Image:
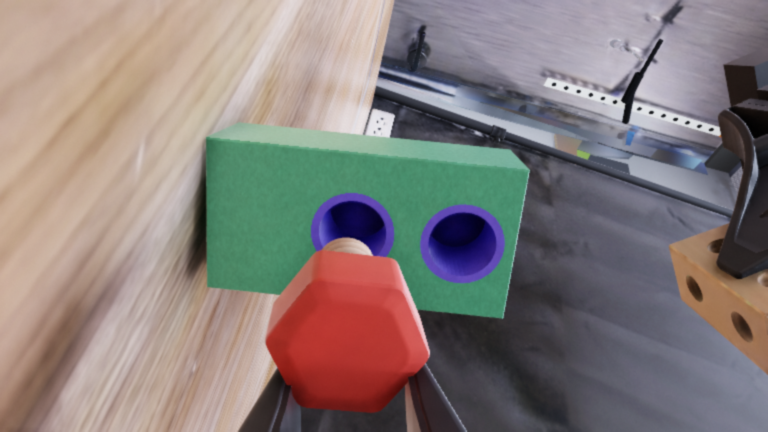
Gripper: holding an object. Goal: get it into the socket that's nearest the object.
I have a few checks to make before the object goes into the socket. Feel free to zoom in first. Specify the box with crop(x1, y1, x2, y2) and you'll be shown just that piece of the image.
crop(230, 150, 480, 400)
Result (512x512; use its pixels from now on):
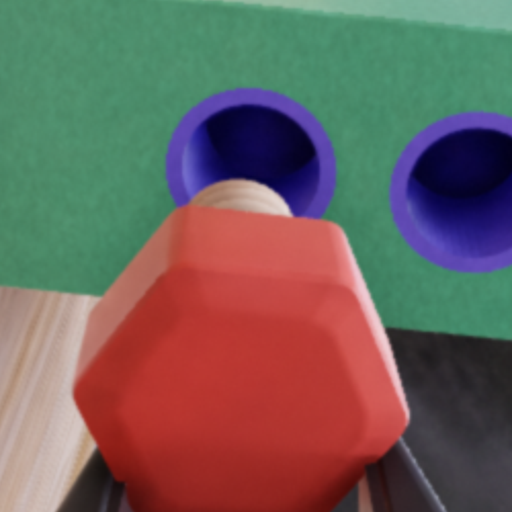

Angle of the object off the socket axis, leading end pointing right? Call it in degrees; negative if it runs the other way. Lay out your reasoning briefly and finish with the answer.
Leading end at (236, 230)
30 mm back along its center line: (242, 384)
If it were straight, that would be at (193, 375)
The difference has a component of 49.2 px right
At about 12.62 px/mm, that's 49.2 / 12.62 = 3.9 mm
Its tail end leans asin(3.9 / 30) = 7° that way, so its leading end points left
Answer: -7

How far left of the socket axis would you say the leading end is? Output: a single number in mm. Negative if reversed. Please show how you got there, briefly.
Leading end at (236, 230), socket at (250, 170)
Gap along the axis ≈ 18.7 mm
Pushed straight in, it lands at (254, 171)
Its miss has a component of 3.2 px right
Scale that way ≈ 8.26 px/mm
Offset = 3.2 / 8.26 = 0.4 mm
Answer: -0.4
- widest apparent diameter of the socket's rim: 138 px
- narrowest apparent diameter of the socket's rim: 129 px
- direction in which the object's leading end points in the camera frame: [-0.08, -0.33, 0.94]
